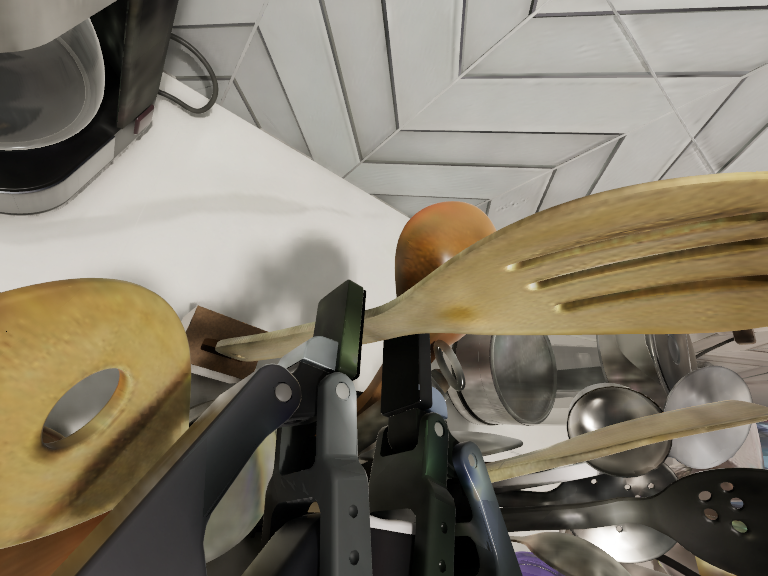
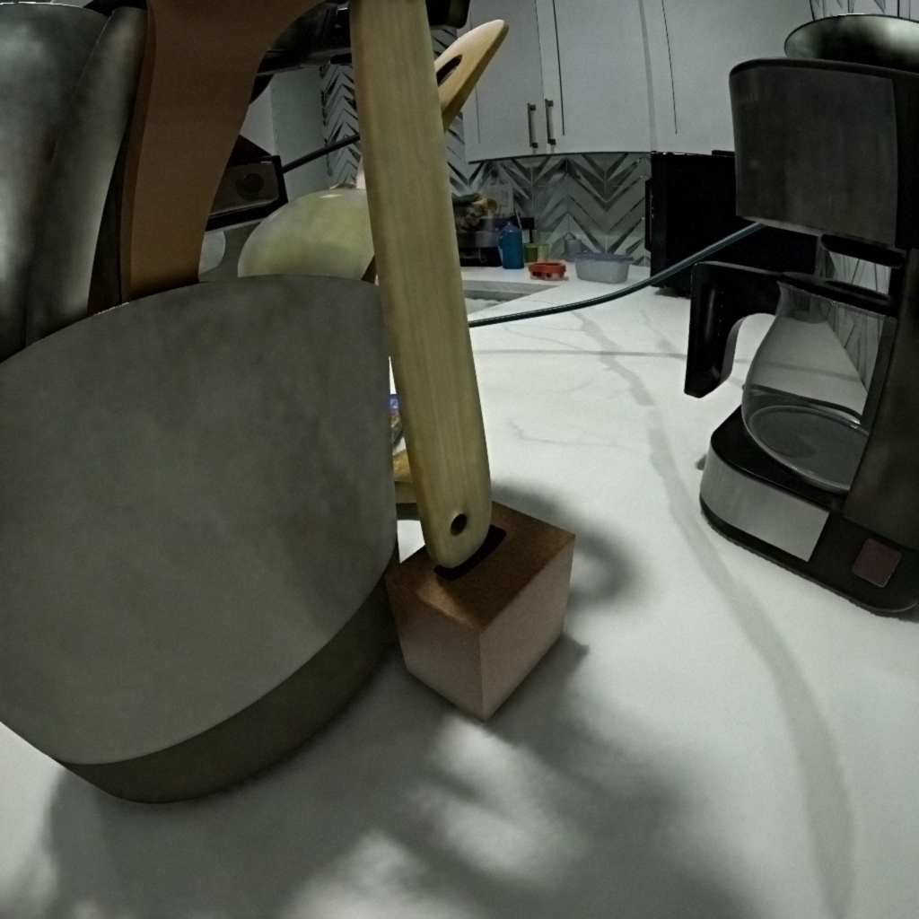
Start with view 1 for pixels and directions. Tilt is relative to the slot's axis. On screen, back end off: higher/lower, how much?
Lower, 1.7°

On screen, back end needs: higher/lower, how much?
Higher, 1.7°

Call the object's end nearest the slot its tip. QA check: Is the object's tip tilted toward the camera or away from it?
The tip is tilted 3.3° toward the camera.

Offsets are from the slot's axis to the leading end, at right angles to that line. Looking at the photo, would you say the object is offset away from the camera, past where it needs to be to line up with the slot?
Yes

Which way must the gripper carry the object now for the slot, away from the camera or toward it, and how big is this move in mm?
Toward the camera, 2.0 mm.

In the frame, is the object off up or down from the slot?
down

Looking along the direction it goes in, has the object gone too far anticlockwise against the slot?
No
